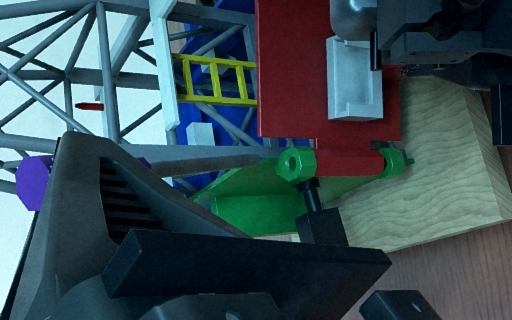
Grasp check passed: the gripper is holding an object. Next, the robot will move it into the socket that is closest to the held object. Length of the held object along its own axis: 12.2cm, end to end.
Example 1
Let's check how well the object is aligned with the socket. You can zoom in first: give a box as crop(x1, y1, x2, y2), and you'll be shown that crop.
crop(200, 80, 340, 220)
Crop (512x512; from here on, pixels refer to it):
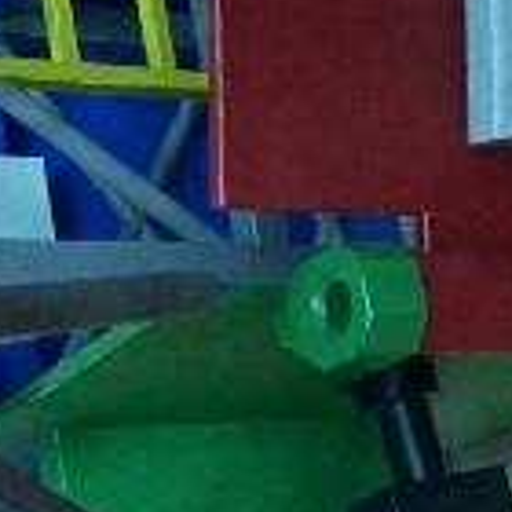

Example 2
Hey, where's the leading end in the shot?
[221, 288]

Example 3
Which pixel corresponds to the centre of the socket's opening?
[331, 306]

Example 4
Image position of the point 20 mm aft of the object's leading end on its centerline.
[137, 297]

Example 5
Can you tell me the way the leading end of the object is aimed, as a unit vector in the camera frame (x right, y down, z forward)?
[0.52, -0.06, 0.85]

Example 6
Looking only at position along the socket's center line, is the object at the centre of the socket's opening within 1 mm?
No

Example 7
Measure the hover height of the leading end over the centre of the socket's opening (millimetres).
19.8

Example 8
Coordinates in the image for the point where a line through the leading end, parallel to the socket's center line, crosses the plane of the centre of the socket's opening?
[345, 289]

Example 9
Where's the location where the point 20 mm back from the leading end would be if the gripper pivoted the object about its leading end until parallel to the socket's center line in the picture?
[85, 288]

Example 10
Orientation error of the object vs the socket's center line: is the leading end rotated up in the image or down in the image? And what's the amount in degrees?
3° up

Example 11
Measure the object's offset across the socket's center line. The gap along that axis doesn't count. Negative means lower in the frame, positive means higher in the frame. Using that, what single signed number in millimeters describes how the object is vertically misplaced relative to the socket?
+2.3 mm

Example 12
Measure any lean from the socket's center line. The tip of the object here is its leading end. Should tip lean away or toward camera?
toward

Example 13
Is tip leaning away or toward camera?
away

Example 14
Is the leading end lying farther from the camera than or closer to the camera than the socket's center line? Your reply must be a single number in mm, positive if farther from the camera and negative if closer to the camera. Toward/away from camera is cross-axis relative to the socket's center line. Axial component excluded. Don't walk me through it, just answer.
-3.3

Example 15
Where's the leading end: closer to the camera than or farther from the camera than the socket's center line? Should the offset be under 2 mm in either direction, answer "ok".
Closer
